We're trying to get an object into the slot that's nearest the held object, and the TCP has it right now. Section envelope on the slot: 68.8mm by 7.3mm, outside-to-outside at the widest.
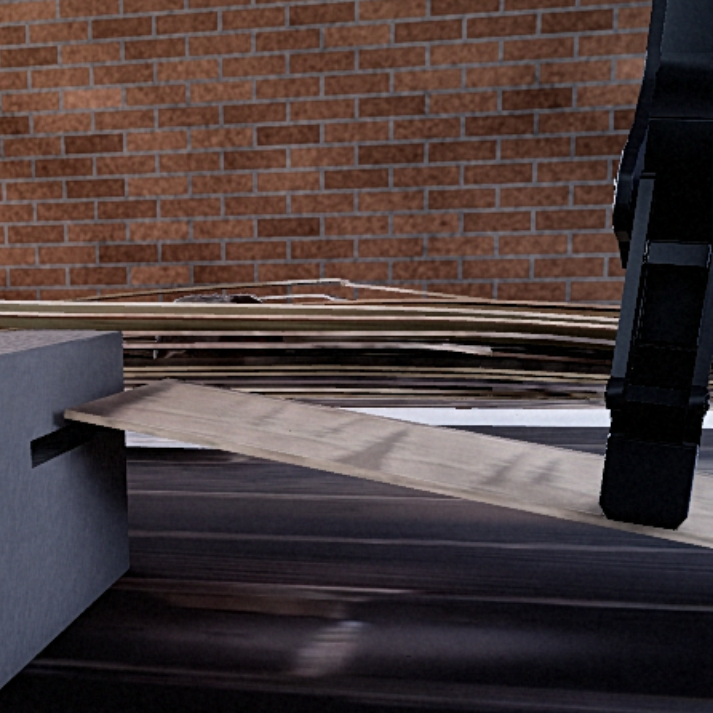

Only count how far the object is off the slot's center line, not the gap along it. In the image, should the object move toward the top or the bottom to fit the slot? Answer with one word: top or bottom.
bottom
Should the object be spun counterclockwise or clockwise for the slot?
Clockwise
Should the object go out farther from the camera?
No
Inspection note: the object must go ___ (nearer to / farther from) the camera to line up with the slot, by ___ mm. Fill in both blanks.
Nearer to, 9.9 mm
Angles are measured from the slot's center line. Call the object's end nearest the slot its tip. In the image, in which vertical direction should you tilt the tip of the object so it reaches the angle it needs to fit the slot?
Down
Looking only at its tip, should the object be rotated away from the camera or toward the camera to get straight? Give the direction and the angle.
Toward the camera, 10°
